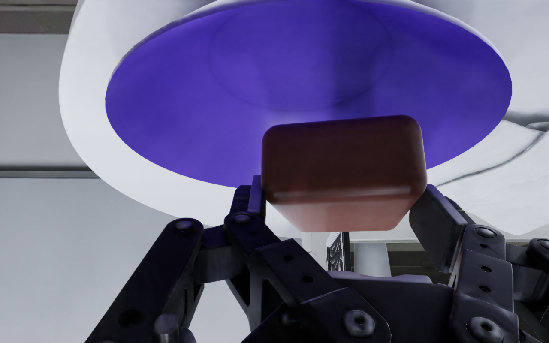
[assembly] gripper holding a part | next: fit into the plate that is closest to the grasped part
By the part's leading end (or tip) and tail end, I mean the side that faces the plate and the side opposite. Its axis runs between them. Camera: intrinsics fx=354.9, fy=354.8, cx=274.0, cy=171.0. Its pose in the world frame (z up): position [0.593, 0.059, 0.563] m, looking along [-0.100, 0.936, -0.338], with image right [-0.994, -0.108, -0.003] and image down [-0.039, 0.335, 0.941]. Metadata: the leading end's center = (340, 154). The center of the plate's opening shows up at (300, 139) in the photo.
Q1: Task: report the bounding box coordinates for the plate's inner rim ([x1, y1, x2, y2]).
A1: [109, 0, 506, 189]

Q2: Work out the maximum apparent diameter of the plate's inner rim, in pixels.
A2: 398 px

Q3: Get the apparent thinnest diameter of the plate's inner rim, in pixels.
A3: 188 px

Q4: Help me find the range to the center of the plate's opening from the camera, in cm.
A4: 20.0 cm

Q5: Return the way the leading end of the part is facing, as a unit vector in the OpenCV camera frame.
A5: [0.00, -0.95, 0.30]

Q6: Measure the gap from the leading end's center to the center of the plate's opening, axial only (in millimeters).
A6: 12.2 mm

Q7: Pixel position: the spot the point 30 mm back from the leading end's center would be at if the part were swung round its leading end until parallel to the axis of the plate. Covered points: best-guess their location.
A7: (343, 210)

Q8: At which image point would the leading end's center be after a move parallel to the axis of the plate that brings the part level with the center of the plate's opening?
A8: (339, 134)

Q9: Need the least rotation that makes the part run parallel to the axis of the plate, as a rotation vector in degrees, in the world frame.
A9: [2, 0, 0]

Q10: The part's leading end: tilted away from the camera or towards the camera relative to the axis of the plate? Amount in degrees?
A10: towards, 2°

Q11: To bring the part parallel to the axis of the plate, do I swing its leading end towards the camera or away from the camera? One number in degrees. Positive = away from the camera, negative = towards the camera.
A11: 2

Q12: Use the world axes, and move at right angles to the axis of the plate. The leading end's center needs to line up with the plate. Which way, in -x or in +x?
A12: +x

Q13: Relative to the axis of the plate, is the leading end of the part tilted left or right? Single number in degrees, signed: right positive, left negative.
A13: 0

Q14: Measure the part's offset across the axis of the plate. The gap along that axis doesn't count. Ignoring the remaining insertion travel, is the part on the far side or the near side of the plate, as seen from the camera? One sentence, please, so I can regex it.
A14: It is on the near side.

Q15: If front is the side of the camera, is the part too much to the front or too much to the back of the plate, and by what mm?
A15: Too much to the front, 3.7 mm.

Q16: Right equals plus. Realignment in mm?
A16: -21.2 mm

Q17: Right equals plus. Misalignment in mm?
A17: 21.2 mm

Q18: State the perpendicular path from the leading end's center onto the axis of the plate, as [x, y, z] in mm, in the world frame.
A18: [19.7, 8.8, 0.0]
